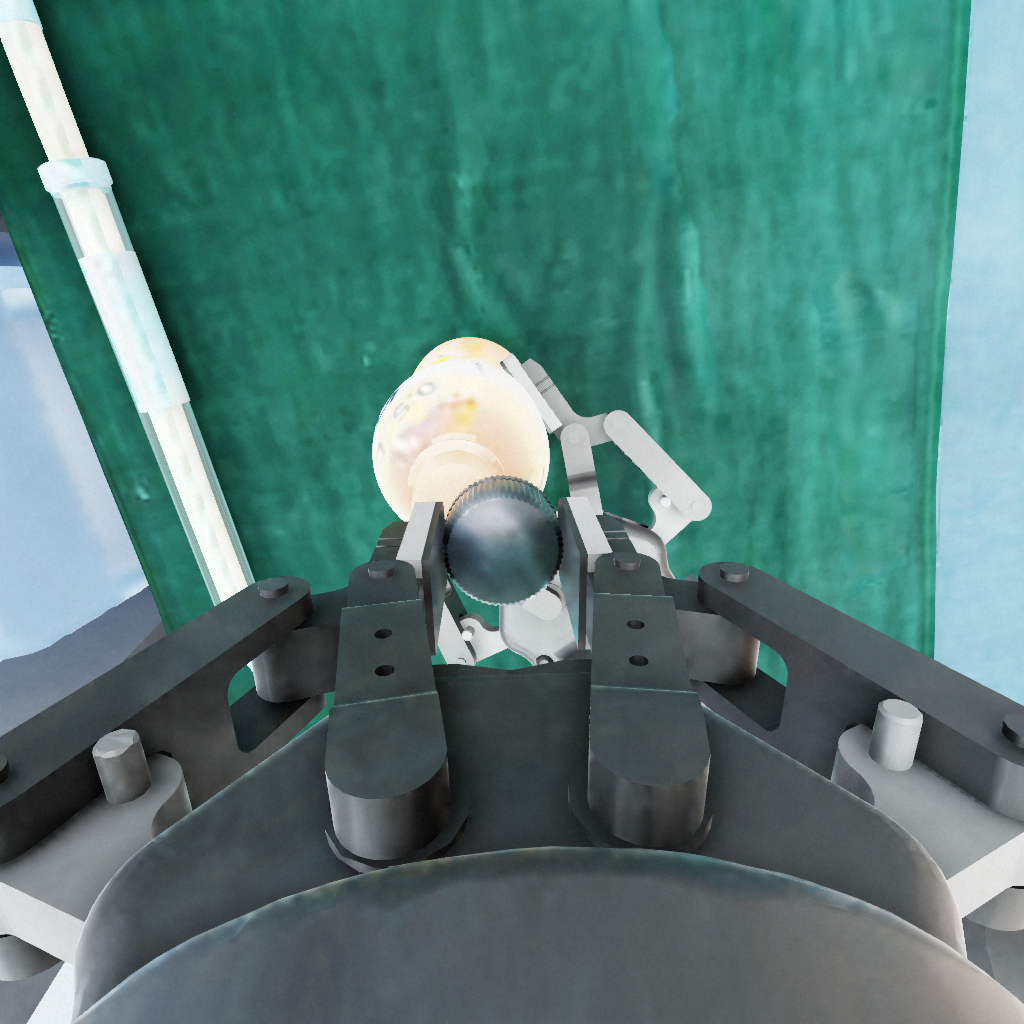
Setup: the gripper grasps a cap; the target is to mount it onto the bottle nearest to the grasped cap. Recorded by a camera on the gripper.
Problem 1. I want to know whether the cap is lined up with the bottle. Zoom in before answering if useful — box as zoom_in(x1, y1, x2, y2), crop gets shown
zoom_in(370, 380, 660, 670)
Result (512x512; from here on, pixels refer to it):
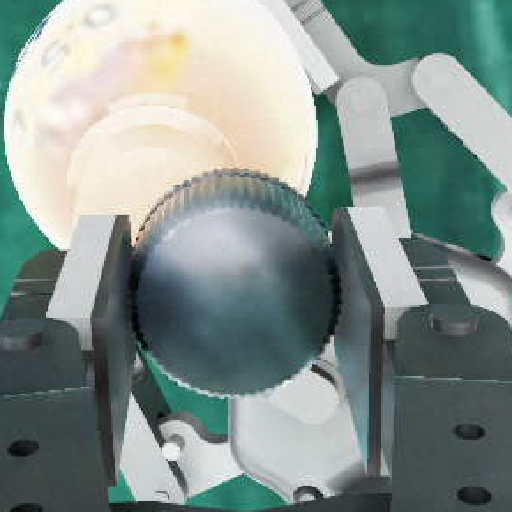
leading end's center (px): [232, 266]
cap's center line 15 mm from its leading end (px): [234, 298]
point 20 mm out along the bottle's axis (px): [143, 265]
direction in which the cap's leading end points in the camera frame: [-0.04, -0.27, 0.96]
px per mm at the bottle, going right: 6.2
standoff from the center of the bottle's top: 18.3 mm
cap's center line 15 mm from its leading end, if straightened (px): [234, 306]
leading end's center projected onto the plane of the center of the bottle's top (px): [230, 225]

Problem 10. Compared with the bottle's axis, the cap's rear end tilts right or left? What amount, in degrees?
0 deg

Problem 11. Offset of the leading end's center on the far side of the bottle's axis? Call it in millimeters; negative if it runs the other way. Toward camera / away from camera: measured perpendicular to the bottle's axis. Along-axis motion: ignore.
+0.1

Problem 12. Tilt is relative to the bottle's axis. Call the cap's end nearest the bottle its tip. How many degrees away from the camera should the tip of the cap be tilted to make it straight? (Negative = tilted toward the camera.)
-4°
